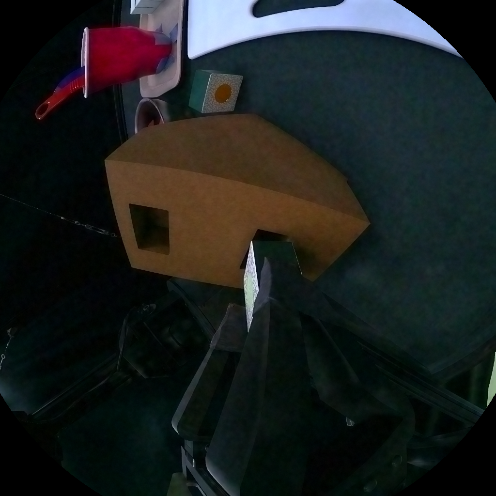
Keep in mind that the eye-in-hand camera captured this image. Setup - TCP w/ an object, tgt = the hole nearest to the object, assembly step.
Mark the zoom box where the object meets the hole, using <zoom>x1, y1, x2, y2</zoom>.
<zoom>200, 210, 310, 320</zoom>
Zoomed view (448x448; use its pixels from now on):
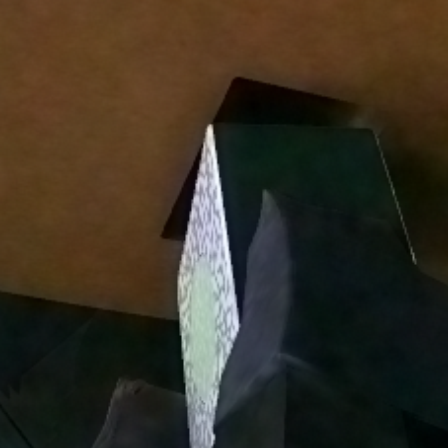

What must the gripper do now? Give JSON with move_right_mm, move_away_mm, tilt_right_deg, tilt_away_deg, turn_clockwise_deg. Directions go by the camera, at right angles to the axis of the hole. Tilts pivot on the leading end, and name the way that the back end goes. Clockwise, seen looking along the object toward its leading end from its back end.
{"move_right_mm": 0.2, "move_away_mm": 0.1, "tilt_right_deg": -6, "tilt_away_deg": 2, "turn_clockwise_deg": 9}

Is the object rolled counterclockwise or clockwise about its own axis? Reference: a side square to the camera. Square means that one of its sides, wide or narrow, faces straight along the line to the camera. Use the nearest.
Clockwise

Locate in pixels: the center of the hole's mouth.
(265, 181)

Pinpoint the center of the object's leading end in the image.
(265, 210)

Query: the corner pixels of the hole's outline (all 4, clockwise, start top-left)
(234, 75), (394, 112), (289, 259), (158, 237)

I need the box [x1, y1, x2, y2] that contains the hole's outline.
[158, 75, 394, 259]

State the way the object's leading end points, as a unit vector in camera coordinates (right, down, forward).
[-0.08, -0.75, 0.66]

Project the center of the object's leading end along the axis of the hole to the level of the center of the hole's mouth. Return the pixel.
(264, 181)

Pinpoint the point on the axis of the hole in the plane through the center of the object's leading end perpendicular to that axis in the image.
(267, 210)

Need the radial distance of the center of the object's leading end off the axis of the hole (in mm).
0.2 mm
